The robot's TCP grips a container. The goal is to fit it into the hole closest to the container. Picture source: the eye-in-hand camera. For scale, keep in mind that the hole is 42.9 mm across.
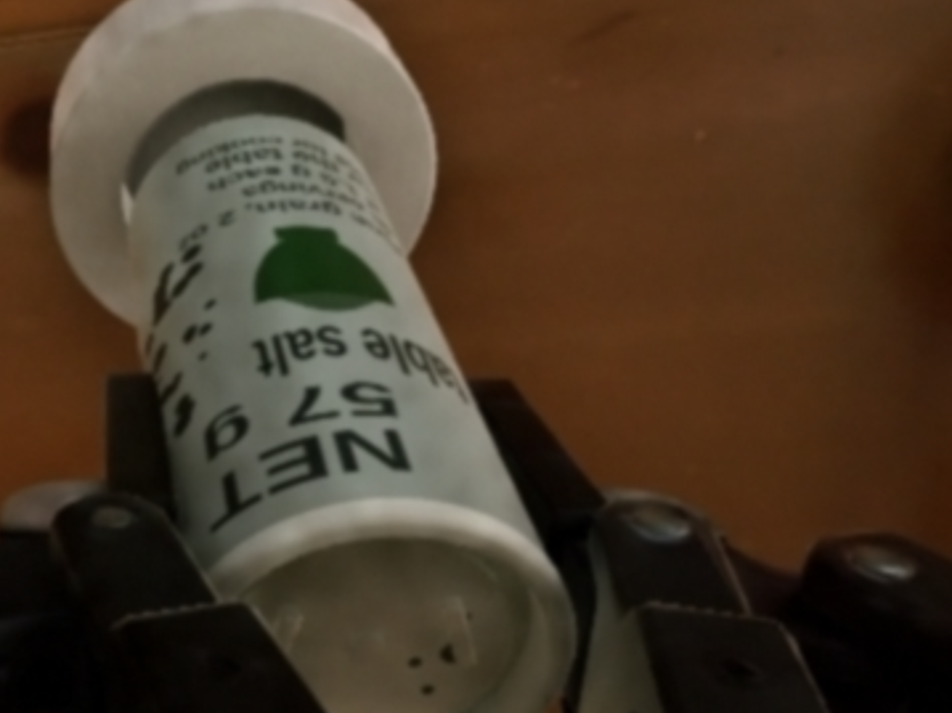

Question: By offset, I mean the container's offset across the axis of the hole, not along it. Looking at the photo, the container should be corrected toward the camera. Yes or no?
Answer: No
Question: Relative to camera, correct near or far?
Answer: Far
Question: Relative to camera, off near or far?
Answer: Near
